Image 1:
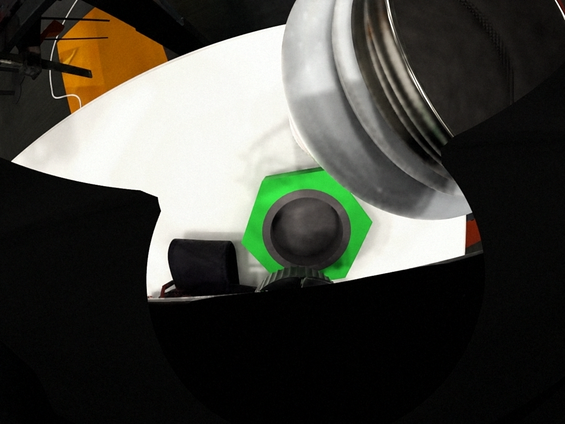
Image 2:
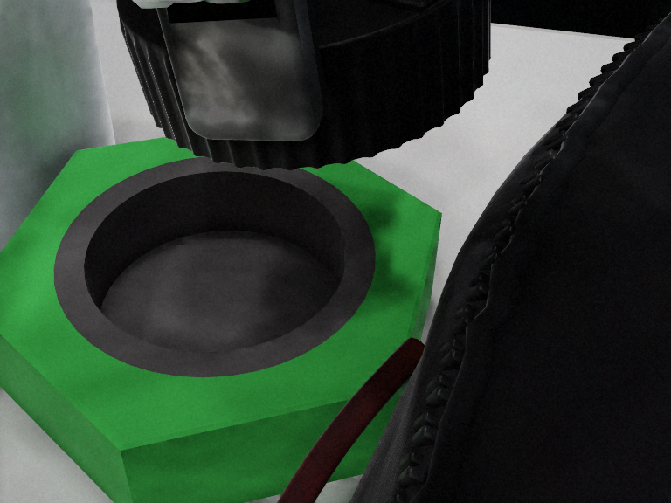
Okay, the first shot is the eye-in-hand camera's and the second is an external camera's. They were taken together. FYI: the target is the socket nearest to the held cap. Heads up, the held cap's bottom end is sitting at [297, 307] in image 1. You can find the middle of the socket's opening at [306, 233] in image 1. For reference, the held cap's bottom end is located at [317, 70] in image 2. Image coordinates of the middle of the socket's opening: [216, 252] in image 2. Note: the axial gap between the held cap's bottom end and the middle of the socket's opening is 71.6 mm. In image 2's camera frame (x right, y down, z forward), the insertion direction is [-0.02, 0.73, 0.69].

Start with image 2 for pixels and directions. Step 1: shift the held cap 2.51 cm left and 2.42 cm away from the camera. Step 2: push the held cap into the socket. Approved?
No. Swing the held cap's rear end 8° right and 3° towards the camera, pivoting on its leading end. Then make that move, and guide it straight in.
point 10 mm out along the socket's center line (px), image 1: [307, 237]
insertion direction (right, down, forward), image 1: [0.04, -0.27, 0.96]
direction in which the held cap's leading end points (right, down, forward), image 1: [0.06, -0.12, 0.99]
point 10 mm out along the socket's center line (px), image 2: [214, 224]
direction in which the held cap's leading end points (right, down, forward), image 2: [0.13, 0.75, 0.65]
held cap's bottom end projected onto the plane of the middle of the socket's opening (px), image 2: [316, 313]
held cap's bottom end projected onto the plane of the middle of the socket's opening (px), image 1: [296, 264]
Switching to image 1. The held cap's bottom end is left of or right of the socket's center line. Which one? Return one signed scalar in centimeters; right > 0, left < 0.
-1.17
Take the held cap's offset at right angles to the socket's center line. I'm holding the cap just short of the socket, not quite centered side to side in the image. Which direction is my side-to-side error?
Leftward.
